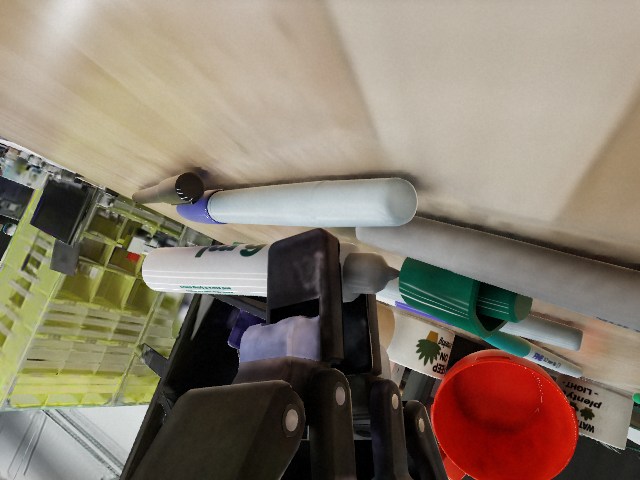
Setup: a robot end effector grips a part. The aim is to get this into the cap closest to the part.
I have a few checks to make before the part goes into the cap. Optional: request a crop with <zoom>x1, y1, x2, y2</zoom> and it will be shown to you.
<zoom>330, 210, 470, 350</zoom>
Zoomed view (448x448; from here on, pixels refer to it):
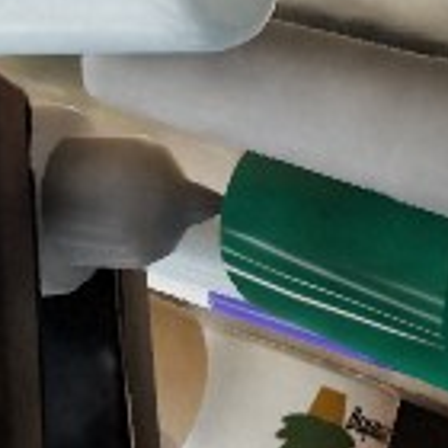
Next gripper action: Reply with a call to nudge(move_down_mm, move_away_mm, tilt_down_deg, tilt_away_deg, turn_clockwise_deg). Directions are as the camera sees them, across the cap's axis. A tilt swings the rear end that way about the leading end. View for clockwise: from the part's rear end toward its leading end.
nudge(-0.1, -0.2, -11, 16, 0)
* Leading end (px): (228, 204)
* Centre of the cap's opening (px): (282, 215)
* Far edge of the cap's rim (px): (334, 227)
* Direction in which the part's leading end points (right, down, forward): [0.82, -0.03, -0.57]
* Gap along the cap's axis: 6.0 mm
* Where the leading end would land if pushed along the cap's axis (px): (284, 216)
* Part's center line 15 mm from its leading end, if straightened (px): (106, 177)
